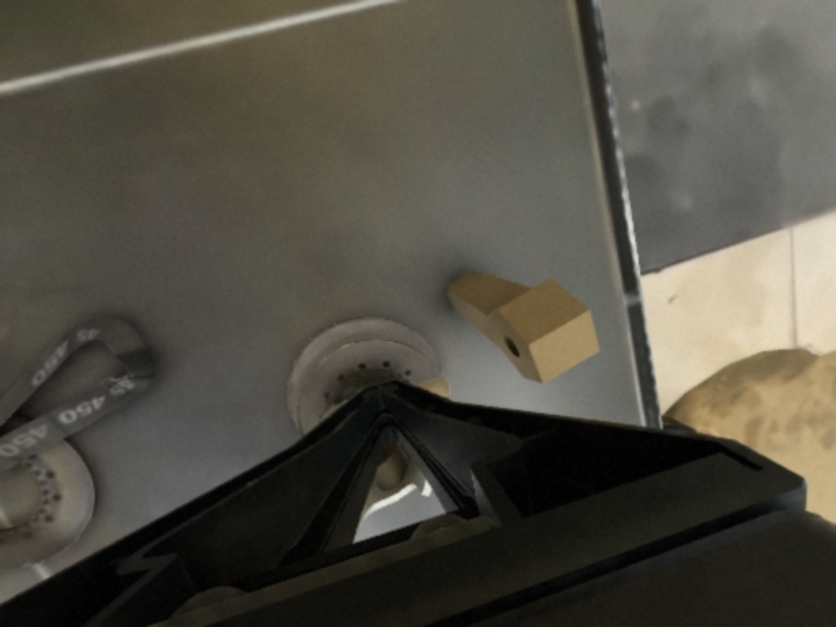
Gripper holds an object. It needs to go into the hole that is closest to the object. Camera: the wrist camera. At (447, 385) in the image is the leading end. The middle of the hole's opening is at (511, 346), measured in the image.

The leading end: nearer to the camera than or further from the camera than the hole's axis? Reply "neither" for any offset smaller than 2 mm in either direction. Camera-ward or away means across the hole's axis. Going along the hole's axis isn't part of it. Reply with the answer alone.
neither
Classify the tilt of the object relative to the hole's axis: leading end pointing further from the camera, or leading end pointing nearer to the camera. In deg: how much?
14° further
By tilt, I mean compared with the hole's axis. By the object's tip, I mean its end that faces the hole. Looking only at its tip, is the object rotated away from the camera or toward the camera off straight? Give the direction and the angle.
Away from the camera, 14°
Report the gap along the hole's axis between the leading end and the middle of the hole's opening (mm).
28
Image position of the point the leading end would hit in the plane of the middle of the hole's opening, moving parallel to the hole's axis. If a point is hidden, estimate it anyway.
(512, 347)
